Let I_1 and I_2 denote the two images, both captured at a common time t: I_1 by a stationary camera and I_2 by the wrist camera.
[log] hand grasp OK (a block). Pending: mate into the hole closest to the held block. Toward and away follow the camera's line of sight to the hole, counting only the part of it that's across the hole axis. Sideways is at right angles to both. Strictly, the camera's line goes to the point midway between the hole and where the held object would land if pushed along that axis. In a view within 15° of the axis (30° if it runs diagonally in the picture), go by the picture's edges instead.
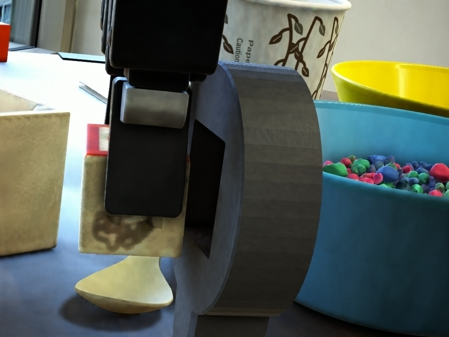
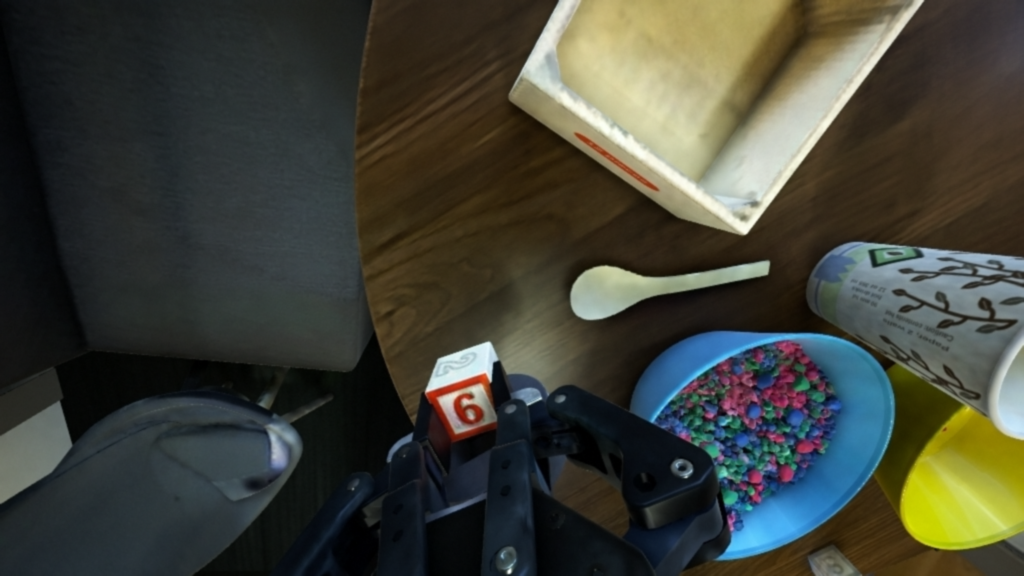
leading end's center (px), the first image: [182, 192]
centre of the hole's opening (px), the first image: [201, 186]
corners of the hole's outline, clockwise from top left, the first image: [194, 116], [225, 142], [208, 261], [180, 225]
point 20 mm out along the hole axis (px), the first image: [135, 182]
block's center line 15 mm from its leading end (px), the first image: [131, 189]
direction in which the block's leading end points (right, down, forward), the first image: [0.99, 0.06, 0.13]
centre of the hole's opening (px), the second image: [480, 427]
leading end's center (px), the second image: [483, 413]
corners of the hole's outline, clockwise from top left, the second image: [452, 420], [506, 390], [514, 435], [450, 471]
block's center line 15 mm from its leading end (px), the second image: [471, 389]
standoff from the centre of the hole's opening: 4 mm
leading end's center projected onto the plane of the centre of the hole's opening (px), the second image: [487, 419]
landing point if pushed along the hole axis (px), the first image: [196, 193]

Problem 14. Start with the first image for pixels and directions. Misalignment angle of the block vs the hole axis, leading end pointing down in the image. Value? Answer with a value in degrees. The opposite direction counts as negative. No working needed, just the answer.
0

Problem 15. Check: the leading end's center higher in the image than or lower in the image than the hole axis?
lower

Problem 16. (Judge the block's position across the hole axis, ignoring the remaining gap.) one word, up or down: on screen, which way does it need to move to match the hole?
up

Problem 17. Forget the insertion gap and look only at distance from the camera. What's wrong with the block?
Too far from the camera.

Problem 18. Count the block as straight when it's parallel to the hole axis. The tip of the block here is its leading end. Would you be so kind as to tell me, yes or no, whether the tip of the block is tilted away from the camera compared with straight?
No

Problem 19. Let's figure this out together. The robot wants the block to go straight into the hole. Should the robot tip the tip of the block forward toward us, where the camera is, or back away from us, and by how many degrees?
Back away from us, 10 degrees.

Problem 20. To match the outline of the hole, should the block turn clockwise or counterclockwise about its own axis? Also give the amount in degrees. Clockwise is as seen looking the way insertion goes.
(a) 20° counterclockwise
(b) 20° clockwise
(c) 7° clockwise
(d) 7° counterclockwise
d

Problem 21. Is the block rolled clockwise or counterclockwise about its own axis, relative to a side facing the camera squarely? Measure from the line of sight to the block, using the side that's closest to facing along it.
clockwise

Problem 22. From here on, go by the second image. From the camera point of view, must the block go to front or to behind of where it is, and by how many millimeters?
To front, 2 mm

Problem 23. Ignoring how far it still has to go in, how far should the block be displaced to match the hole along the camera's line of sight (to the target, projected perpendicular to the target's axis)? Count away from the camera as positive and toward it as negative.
-2 mm

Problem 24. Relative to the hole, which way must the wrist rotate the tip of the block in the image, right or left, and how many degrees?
Right, 10 degrees

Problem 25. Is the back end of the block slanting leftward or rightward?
It slants rightward.
